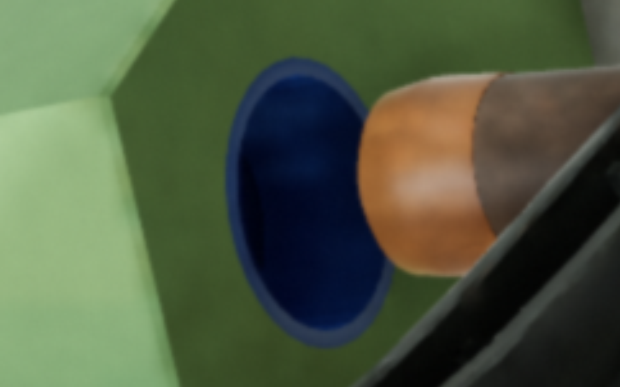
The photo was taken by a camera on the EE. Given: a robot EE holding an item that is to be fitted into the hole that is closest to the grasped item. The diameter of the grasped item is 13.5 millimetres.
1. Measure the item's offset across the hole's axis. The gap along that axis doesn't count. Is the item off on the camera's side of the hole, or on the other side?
the camera's side
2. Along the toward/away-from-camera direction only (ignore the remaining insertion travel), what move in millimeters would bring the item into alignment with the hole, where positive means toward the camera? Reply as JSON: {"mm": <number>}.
{"mm": -1.8}
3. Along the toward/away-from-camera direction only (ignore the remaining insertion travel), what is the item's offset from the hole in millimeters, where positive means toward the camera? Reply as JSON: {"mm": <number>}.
{"mm": 1.8}
